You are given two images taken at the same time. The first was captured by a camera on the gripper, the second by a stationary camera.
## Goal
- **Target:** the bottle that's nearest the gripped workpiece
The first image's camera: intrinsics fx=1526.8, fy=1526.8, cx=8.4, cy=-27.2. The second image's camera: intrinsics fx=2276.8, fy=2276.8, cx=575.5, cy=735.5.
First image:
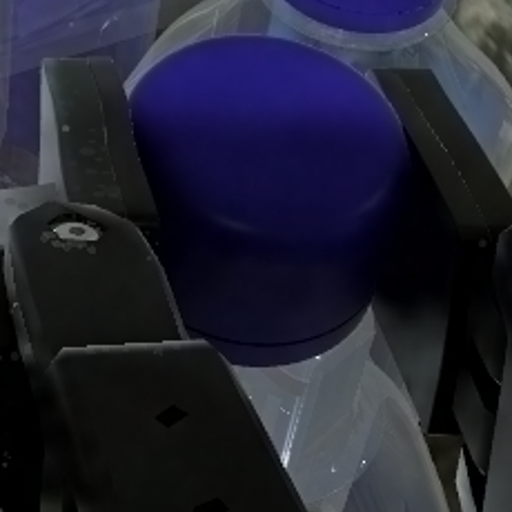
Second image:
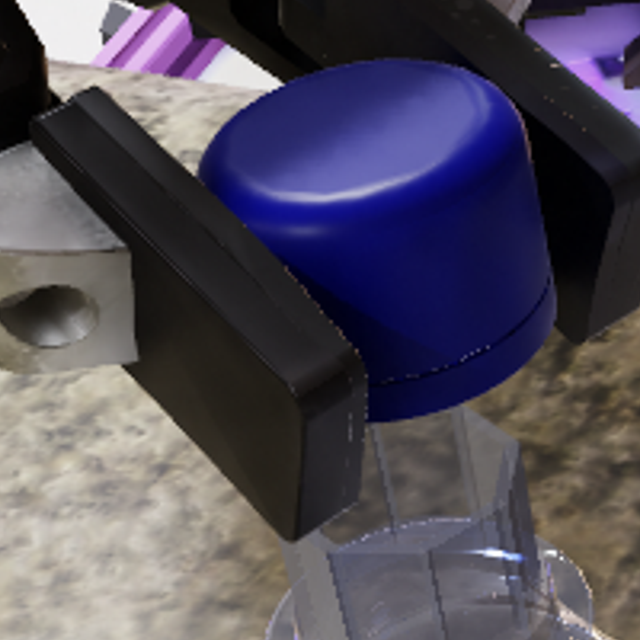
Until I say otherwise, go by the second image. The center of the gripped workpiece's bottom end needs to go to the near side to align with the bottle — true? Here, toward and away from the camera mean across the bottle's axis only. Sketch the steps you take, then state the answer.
The second image: bottom at x=399, y=329, bottle at x=395, y=476
The first image: bottom at x=237, y=251, bottle at x=273, y=291
Let g be the gap along the axis, d the offset away from the second image's camera, and s the offset to the right in the second image
s ≈ 3.2 mm
In the second image it looks 12.9 mm out along the axis: 0.8 g + 0.6 d - 0.01 s = 12.9
In the first image it looks 3.0 mm out along the axis: 0.63 g - 0.75 d + 0.19 s = 3.0
Solving: g = 11.4 mm, d = 6.4 mm
Answer: yes
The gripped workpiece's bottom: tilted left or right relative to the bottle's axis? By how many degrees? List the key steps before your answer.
Bottom at x=399, y=329
20 mm back along its center line: x=353, y=133
If it were straight, that would be at x=359, y=134
The difference has a component of 6.1 px left
At about 11.73 px/mm, that's 6.1 / 11.73 = 0.5 mm
Its back end leans asin(0.5 / 20) = 1° that way, so its bottom points right
Answer: 1 degree right
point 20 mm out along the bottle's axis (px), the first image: x=303, y=173
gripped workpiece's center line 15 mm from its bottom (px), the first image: x=261, y=159
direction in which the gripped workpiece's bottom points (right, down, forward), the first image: [-0.06, 0.74, 0.67]
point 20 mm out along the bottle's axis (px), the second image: x=355, y=294
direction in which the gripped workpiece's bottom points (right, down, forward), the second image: [0.15, 0.71, 0.68]
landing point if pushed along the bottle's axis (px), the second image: x=420, y=429
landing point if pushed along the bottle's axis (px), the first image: x=223, y=316
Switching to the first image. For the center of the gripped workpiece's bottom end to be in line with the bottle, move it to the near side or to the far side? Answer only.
far side
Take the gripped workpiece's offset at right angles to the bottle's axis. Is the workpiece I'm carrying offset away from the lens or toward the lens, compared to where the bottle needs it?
It's offset toward the lens.
